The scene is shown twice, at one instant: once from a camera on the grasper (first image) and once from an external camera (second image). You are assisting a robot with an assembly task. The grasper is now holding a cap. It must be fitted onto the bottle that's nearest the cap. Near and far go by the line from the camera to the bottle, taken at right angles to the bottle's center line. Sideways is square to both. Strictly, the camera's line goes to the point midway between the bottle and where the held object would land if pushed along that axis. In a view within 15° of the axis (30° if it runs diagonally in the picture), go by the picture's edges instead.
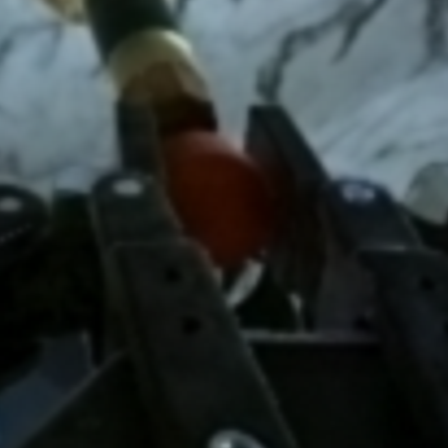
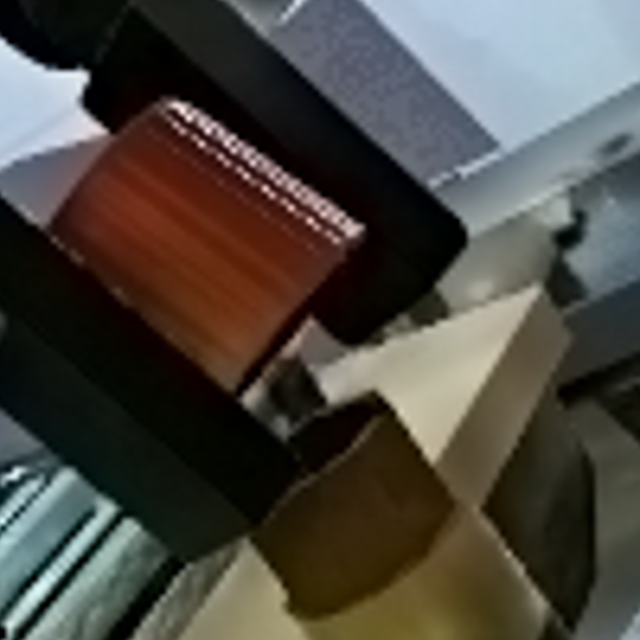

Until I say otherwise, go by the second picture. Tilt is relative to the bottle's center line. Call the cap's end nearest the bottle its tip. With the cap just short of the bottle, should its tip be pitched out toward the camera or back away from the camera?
Back away from the camera
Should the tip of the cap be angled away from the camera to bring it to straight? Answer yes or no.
yes
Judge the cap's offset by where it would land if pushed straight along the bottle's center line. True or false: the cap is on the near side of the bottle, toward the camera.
True
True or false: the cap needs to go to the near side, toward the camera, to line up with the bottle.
False
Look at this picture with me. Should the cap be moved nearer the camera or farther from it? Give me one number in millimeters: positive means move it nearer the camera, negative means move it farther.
-4.0 mm
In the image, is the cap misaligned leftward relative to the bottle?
No
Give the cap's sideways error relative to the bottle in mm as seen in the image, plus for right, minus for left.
+4.5 mm
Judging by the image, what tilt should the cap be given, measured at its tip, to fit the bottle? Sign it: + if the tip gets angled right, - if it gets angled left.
-17°
